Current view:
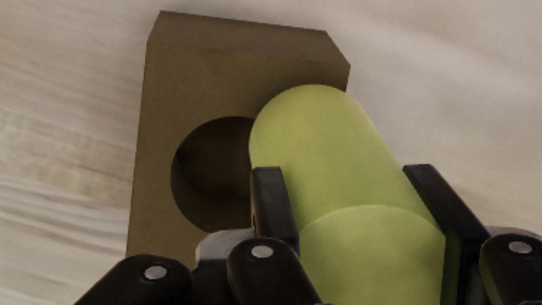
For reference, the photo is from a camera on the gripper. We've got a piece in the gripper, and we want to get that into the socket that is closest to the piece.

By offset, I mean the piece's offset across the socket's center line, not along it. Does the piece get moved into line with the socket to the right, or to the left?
left
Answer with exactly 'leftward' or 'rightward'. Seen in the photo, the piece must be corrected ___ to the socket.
leftward
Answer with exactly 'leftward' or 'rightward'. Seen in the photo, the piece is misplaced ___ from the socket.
rightward
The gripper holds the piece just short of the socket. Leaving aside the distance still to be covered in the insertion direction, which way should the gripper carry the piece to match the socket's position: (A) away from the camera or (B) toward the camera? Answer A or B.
A
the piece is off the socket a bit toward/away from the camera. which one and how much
toward, 8.2 mm
